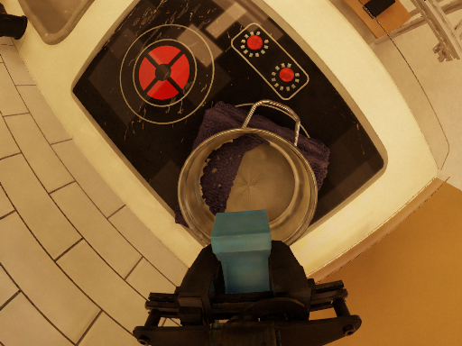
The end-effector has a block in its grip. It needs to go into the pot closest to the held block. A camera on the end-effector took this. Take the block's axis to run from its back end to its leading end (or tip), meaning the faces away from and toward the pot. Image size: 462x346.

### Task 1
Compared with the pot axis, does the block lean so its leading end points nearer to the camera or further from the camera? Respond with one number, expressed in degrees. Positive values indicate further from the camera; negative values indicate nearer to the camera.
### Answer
1
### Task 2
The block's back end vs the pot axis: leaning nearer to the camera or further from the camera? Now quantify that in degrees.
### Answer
Nearer, 1°
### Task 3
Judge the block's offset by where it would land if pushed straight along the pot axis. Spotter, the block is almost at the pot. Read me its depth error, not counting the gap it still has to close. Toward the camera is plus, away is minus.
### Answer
-26.3 mm
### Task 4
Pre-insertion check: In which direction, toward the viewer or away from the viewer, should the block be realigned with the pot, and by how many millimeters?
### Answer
Toward the viewer, 26.3 mm
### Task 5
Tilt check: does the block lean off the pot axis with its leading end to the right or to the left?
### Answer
Left
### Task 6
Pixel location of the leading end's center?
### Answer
[245, 254]
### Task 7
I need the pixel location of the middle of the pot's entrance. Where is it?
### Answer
[246, 200]
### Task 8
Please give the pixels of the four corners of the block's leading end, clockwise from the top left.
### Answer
[216, 212], [265, 208], [269, 287], [228, 289]
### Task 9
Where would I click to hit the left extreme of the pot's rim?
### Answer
[179, 190]
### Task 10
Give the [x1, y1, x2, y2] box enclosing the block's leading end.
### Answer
[216, 208, 269, 289]
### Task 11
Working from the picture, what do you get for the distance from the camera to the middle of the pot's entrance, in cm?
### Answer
15.7 cm
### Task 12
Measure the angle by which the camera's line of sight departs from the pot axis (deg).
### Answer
23°
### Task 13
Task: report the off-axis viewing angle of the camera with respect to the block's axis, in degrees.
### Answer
36°
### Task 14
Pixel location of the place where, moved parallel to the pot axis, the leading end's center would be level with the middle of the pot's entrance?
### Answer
[247, 234]
